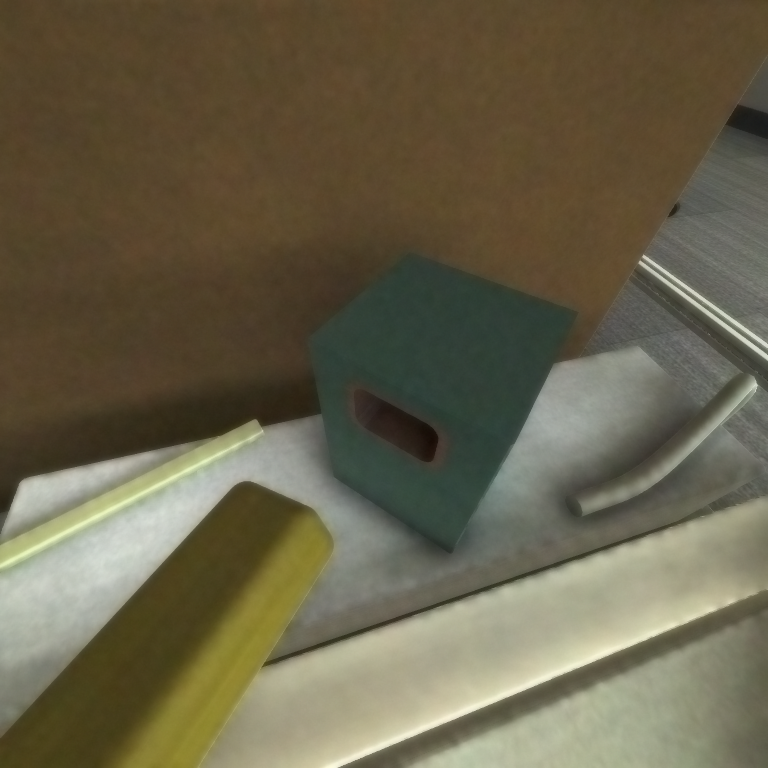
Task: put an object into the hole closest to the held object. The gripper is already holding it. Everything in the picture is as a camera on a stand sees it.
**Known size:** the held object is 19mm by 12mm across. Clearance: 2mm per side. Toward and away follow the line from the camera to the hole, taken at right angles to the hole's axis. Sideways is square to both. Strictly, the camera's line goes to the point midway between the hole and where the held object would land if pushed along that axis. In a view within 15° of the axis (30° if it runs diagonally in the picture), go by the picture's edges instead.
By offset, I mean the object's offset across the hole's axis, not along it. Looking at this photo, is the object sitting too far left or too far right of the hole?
It's sitting too far left.
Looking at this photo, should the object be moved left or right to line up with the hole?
It should be moved right.
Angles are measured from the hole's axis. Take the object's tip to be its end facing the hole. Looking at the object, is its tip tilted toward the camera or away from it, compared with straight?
away
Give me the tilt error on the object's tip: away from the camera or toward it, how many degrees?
Away from the camera, 3.7°
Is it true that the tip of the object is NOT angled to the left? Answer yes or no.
no
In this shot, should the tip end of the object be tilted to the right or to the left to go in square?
It should be tilted to the right.
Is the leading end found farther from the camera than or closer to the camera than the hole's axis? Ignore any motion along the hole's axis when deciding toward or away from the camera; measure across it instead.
Closer
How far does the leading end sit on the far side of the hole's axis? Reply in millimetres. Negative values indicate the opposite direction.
-10.9
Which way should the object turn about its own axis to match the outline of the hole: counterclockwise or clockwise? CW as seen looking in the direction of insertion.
Clockwise
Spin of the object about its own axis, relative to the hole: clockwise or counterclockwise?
Counterclockwise
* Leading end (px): (291, 506)
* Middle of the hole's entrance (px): (393, 426)
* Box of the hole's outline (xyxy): [353, 384, 440, 466]
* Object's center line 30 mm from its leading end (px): (127, 717)
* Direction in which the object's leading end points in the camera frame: [0.49, -0.63, 0.60]
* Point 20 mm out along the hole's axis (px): (342, 493)
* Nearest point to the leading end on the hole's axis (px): (308, 536)
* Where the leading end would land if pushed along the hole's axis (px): (389, 391)
